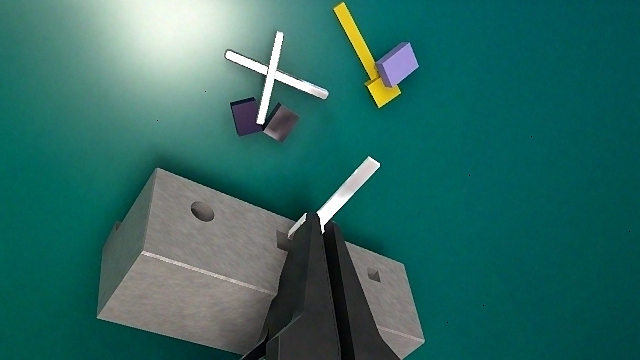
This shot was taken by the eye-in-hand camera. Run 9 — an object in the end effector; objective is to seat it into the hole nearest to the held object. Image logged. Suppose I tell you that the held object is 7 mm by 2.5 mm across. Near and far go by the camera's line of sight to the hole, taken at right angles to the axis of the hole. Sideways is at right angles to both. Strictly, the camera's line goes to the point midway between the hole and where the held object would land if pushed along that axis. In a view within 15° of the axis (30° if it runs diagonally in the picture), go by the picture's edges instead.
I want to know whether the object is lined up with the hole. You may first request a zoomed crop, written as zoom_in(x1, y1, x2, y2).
zoom_in(250, 160, 400, 310)
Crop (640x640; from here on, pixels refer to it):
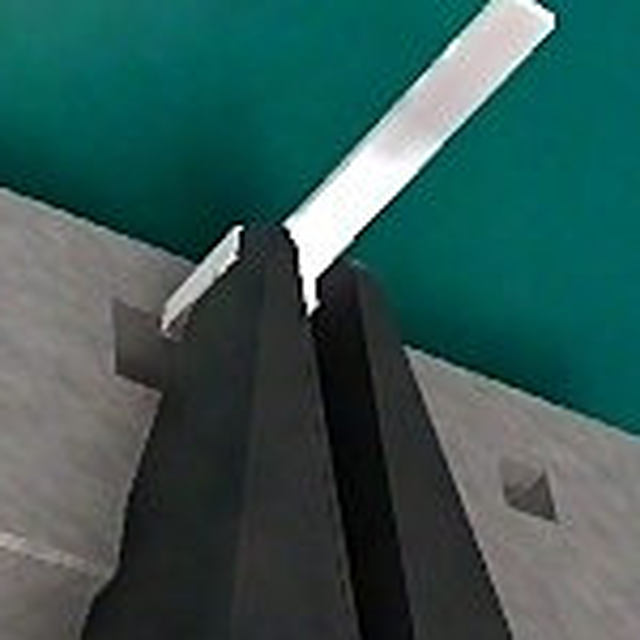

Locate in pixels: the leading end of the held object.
(216, 347)

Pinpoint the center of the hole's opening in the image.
(191, 364)

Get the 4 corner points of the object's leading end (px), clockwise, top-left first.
(166, 302), (270, 361), (266, 392), (160, 332)

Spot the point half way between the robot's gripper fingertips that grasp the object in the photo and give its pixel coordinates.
(286, 220)

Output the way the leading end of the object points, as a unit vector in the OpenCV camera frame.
[-0.57, 0.64, 0.51]

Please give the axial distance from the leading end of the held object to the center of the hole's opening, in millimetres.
1.8

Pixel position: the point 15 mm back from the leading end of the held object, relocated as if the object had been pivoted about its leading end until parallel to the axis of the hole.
(373, 176)

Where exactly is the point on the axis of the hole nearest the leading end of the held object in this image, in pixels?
(210, 345)

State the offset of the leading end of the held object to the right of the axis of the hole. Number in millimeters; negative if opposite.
+0.3

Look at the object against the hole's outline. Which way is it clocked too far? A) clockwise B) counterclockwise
A

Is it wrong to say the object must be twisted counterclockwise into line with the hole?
No

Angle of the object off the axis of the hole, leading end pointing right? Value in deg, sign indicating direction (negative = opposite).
-1

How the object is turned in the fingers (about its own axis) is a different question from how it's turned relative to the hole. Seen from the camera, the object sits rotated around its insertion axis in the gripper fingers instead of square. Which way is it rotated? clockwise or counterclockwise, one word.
clockwise

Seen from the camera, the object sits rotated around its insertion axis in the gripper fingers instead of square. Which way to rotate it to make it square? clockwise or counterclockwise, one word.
counterclockwise

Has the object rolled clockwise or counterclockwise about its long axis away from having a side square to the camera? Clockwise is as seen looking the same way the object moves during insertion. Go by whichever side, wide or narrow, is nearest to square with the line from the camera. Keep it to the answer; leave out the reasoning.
Counterclockwise
